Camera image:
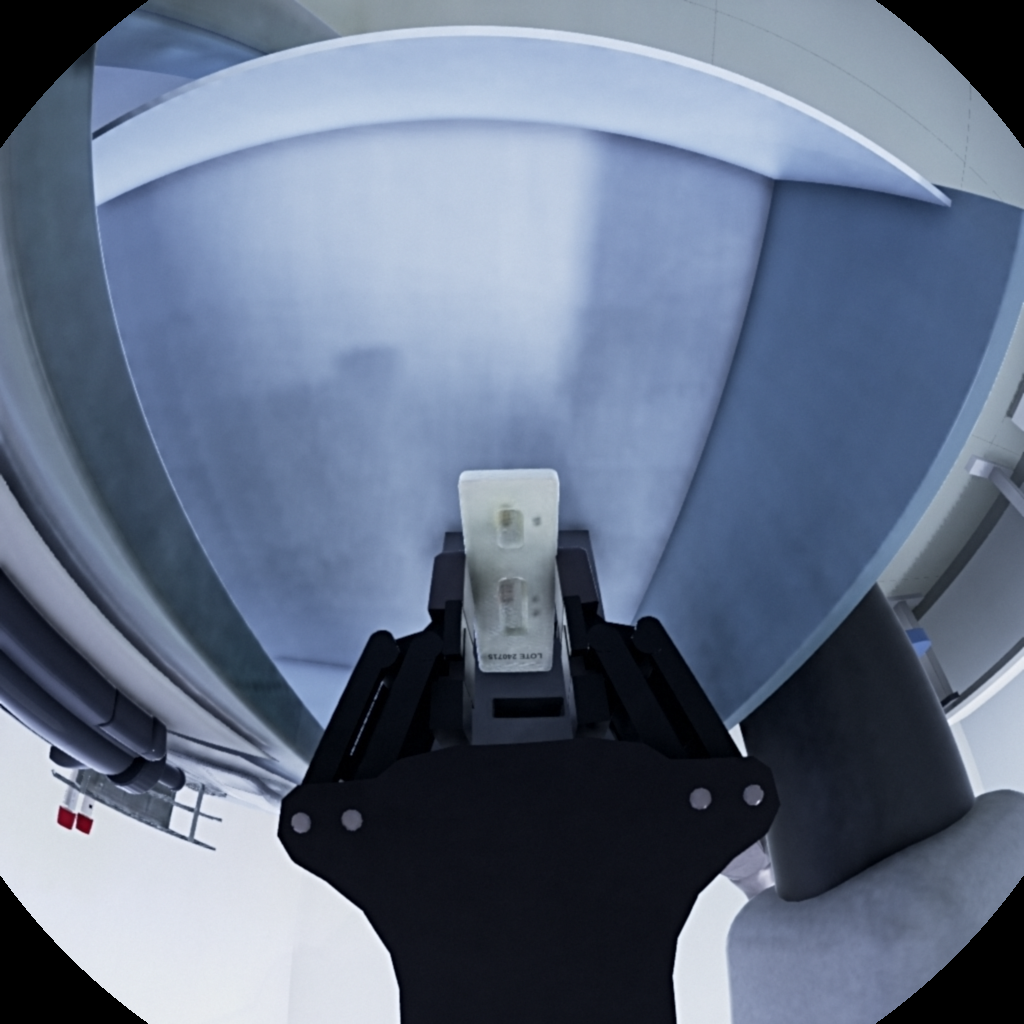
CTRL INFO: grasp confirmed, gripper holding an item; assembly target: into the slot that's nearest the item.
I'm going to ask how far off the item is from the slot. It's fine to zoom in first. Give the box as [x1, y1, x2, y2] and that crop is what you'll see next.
[260, 410, 660, 810]
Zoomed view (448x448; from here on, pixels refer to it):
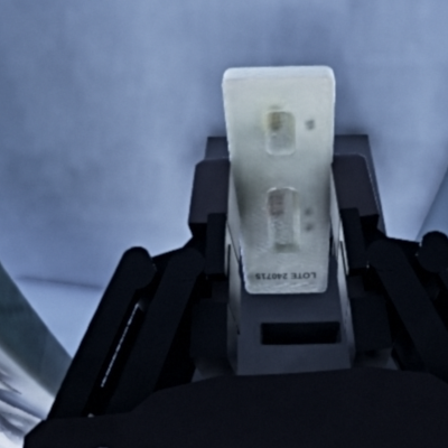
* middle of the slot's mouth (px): (300, 333)
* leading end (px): (286, 287)
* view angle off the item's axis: 39°
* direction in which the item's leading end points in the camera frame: [0.03, 0.86, 0.51]
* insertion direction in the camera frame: [0.01, 0.75, 0.66]
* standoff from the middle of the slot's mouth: 22 mm
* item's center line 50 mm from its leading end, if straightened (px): (285, 172)
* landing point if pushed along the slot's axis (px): (286, 319)
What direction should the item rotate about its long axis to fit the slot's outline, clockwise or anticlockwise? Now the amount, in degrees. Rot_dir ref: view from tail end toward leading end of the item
0°
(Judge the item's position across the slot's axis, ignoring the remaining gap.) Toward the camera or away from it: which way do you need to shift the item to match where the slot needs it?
Toward
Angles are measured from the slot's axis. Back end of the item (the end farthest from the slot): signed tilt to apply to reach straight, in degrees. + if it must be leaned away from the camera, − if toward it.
-10°
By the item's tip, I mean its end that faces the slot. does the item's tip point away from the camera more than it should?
no
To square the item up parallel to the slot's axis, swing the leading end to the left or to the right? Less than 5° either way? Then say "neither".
neither
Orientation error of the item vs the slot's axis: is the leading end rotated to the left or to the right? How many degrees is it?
right, 1°
